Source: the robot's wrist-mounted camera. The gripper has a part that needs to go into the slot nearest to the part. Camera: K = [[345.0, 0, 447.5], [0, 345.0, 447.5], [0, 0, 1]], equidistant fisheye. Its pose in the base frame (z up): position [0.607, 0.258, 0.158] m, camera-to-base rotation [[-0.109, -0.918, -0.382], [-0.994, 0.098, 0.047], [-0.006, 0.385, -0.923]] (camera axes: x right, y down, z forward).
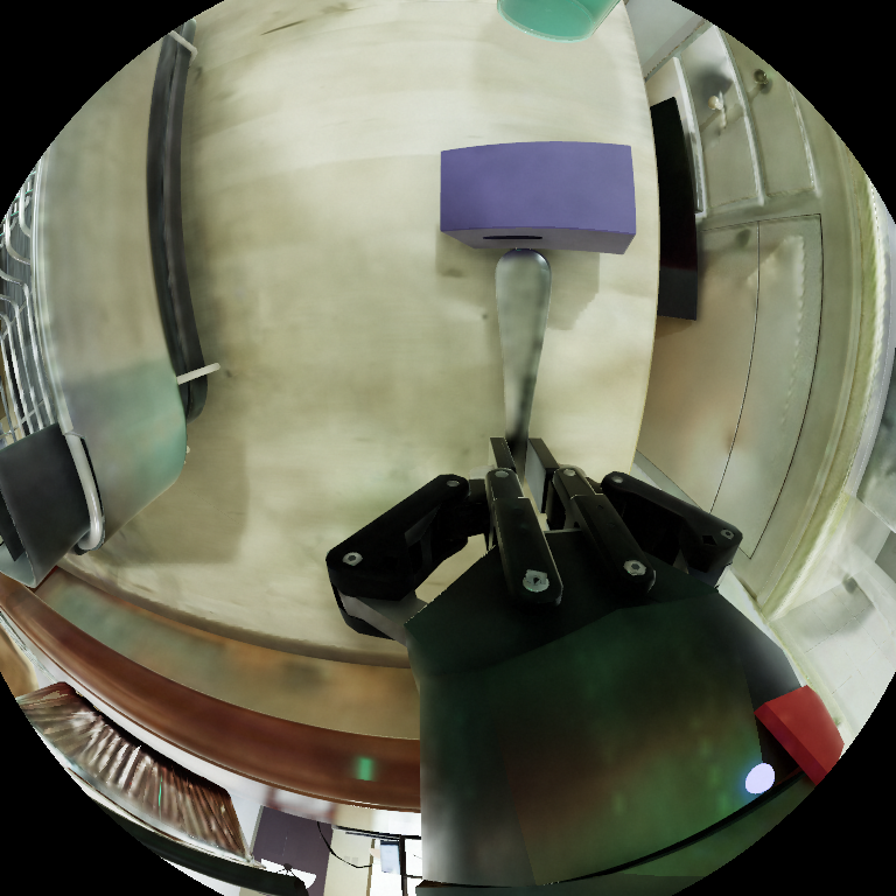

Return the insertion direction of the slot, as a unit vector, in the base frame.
[0.99, -0.11, 0.00]
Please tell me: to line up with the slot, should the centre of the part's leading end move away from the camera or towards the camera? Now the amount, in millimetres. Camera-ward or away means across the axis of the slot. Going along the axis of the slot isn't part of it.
Can't tell exactly from this view: somewhere between 8 mm towards and 2 mm away. I'd look again from closer, or from another side.
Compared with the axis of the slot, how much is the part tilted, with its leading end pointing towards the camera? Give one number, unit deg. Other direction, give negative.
+1.8
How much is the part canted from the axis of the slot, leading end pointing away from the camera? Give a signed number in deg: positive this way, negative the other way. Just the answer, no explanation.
-1.8
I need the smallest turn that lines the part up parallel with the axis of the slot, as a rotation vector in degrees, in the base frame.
[0, 2, -1]
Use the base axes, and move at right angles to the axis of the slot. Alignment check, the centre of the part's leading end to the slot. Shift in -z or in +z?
+z
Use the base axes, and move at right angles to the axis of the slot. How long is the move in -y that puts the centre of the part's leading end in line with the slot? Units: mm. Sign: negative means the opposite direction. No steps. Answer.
-6
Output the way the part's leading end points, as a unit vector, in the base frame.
[0.99, -0.10, 0.03]
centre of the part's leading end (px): (523, 248)
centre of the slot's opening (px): (512, 237)
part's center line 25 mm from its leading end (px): (523, 303)
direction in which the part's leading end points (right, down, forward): [-0.01, -0.91, -0.41]
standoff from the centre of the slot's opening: 4 mm
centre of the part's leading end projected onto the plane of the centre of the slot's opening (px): (523, 239)
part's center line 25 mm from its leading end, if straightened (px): (522, 303)
